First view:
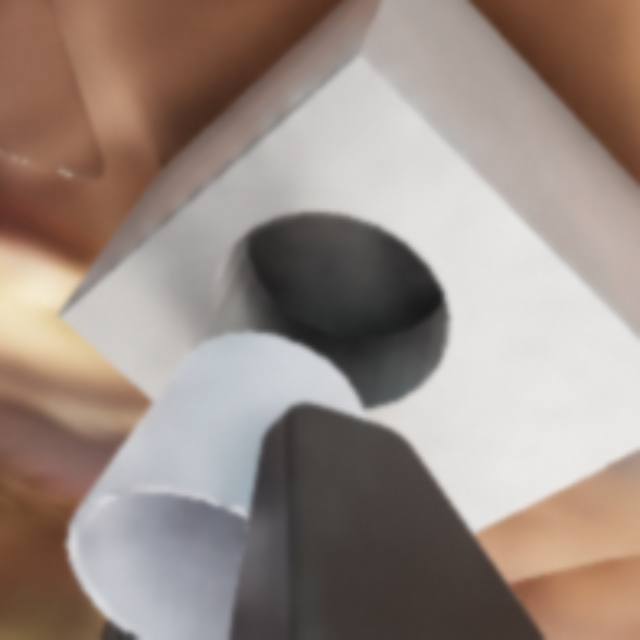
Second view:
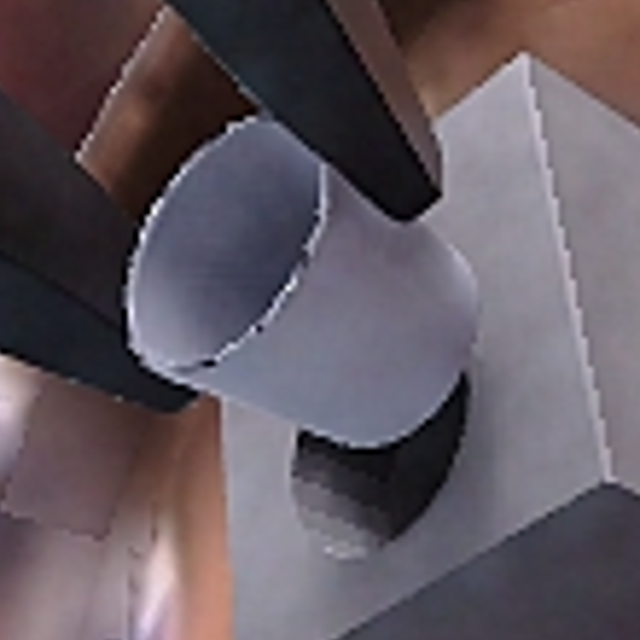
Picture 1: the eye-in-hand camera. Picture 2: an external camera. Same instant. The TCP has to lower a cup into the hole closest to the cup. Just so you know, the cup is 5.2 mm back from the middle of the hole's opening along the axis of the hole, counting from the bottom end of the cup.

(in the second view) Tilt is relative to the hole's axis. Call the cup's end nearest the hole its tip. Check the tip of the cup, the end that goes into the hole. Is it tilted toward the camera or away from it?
Away from it
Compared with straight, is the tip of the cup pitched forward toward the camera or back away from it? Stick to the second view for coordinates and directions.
The tip is pitched back away from the camera.
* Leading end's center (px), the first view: (269, 407)
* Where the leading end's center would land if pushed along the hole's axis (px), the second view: (441, 367)
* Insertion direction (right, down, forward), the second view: [0.71, 0.35, 0.62]
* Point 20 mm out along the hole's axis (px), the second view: (189, 350)
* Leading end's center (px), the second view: (396, 345)
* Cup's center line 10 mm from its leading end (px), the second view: (311, 294)
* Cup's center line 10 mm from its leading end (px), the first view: (236, 491)
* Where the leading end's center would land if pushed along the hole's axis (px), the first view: (282, 371)
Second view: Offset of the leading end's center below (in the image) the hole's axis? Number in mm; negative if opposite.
-7.2
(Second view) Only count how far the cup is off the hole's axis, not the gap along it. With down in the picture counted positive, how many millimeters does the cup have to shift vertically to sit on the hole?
7.2 mm
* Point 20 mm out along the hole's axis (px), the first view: (278, 471)
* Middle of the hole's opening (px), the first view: (328, 316)
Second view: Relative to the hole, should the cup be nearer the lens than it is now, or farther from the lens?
Farther
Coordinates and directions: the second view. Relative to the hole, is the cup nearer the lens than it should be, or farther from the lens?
Nearer
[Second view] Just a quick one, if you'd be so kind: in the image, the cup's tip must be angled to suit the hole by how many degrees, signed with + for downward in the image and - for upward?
-4°
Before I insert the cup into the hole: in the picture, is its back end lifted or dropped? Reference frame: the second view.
Lifted
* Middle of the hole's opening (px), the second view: (376, 431)
